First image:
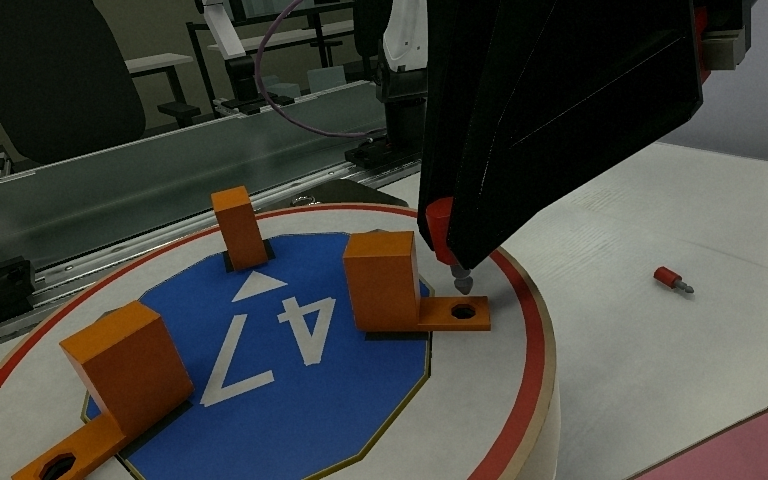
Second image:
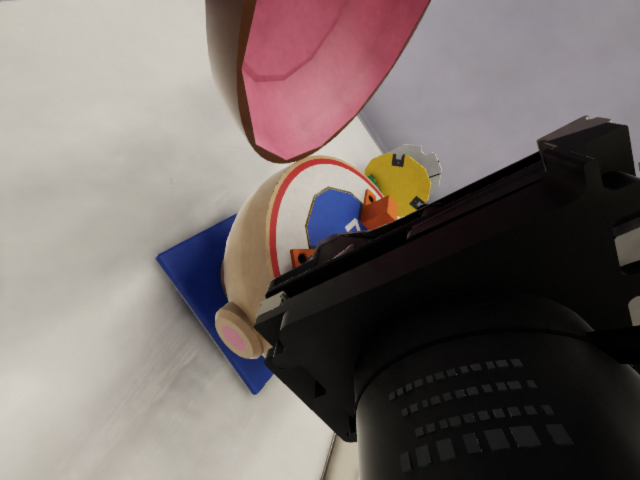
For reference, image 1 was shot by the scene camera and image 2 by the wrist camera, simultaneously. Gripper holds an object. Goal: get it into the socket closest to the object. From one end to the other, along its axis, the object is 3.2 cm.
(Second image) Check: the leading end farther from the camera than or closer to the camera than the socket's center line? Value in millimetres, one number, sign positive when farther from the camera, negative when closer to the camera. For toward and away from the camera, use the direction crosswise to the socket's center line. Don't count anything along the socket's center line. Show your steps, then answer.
The second image: leading end at (307, 261), socket at (303, 259)
The first image: leading end at (466, 293), socket at (463, 309)
Let g be the gap along the axis, d the offset away from the second image's camera, and s the offset downward in the second image
s ≈ 2.3 mm
In the second image it looks 1.9 mm out along the axis: 0.69 g + 0.73 d - 0.01 s = 1.9
In the first image it looks 1.1 mm across the axis (right is positive): -0.97 d - 0.23 s = 1.1
Solving: g = 4.6 mm, d = -1.7 mm
=> -1.7

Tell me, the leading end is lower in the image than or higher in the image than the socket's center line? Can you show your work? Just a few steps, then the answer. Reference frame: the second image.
Leading end at (307, 261), socket at (303, 259)
Gap along the axis ≈ 4.5 mm
Pushed straight in, it lands at (302, 263)
Its miss has a component of 3.5 px down in the image
Scale that way ≈ 1.52 px/mm
Offset = 3.5 / 1.52 = 2.3 mm
=> Lower

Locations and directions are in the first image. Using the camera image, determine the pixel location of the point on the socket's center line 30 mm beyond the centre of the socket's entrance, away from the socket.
(459, 226)

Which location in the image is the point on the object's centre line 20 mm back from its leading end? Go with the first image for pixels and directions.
(454, 240)

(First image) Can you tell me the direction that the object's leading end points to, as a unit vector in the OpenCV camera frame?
[0.26, 0.84, 0.47]

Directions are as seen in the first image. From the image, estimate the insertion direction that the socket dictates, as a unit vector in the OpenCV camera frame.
[0.12, 0.86, 0.49]

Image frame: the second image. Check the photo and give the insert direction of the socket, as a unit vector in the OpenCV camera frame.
[-0.69, 0.28, 0.67]

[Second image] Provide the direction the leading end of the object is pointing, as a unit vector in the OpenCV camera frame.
[-0.78, 0.28, 0.56]

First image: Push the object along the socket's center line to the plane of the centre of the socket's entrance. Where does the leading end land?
(466, 304)

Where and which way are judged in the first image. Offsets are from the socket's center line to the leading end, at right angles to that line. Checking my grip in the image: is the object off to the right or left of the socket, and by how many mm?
Right, 1.1 mm

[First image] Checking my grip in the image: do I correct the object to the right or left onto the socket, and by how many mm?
Left, 1.1 mm
